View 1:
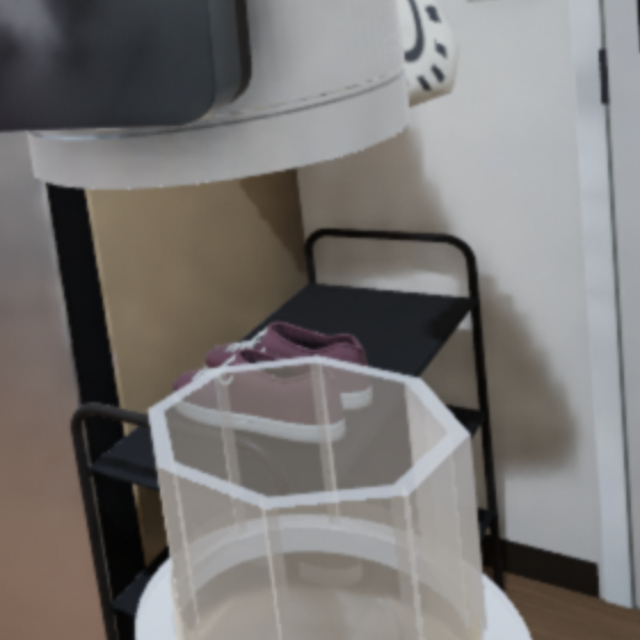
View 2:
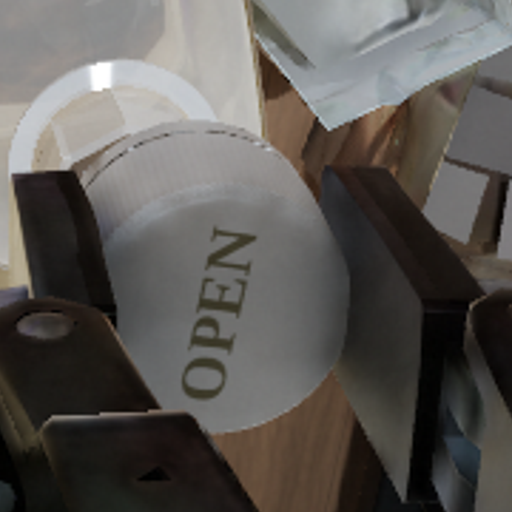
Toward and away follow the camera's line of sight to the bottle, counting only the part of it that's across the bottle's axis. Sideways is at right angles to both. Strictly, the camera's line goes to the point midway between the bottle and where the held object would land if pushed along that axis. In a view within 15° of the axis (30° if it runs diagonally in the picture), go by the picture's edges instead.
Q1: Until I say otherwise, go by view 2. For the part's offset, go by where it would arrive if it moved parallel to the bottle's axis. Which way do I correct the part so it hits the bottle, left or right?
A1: left
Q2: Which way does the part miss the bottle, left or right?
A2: right
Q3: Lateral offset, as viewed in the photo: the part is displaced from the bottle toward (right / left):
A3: Right
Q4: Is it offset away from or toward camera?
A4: Toward
